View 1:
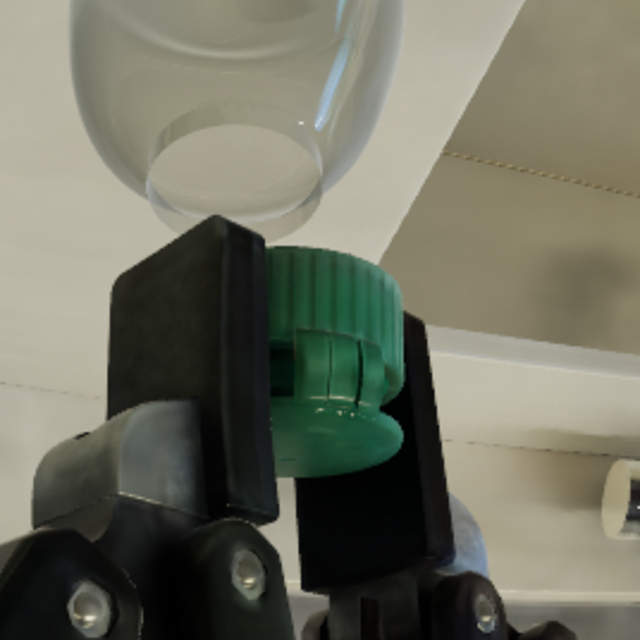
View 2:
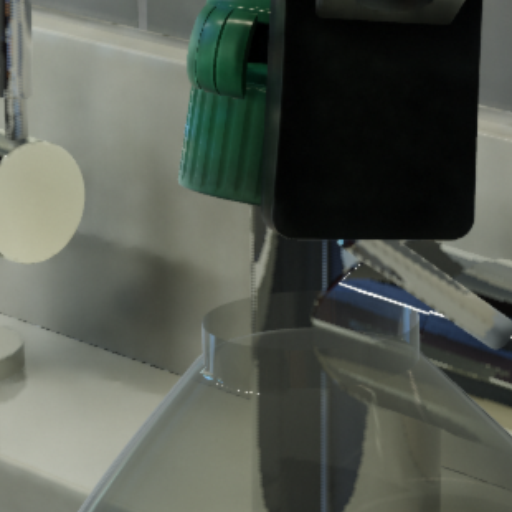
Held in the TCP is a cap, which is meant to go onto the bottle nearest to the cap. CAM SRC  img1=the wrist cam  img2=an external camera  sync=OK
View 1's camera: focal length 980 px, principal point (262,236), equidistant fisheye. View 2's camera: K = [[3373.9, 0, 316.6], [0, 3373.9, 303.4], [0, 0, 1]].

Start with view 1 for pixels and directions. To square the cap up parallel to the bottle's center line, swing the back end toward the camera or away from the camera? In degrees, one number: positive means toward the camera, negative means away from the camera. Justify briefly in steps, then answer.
Leading end at (290,299)
20 mm back along its center line: (288,443)
If it were straight, that would be at (296,430)
The difference has a component of 15.8 px away from the camera
At about 4.0 px/mm, that's 15.8 / 4.0 = 4.0 mm
Its back end leans asin(4.0 / 20) = 12° that way, so its leading end points toward the camera
=> 12
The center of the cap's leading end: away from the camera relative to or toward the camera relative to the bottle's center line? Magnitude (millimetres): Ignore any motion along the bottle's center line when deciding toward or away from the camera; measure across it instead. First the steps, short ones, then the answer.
View 1: leading end at (290,299), bottle at (234,167)
View 2: leading end at (312,200), bottle at (311,357)
Let g be the gap along the axis, d the offset away from view 1's camera, and s the offset to the right in view 1
s ≈ 6.9 mm
In view 1 it looks 17.6 mm out along the axis: 0.7 g + 0.71 d - 0.03 s = 17.6
In view 2 it looks 17.2 mm out along the axis: 0.96 g + 0.23 d + 0.16 s = 17.2
Solving: g = 14.1 mm, d = 11.2 mm
=> 11.2 mm away
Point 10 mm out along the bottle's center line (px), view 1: (234,222)
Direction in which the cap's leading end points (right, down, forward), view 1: [0.02, -0.87, 0.50]
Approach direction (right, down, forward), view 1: [-0.02, -0.75, 0.66]
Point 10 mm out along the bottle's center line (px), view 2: (309,267)
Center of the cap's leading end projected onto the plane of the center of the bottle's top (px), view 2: (315,324)
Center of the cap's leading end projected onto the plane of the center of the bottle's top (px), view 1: (286,221)
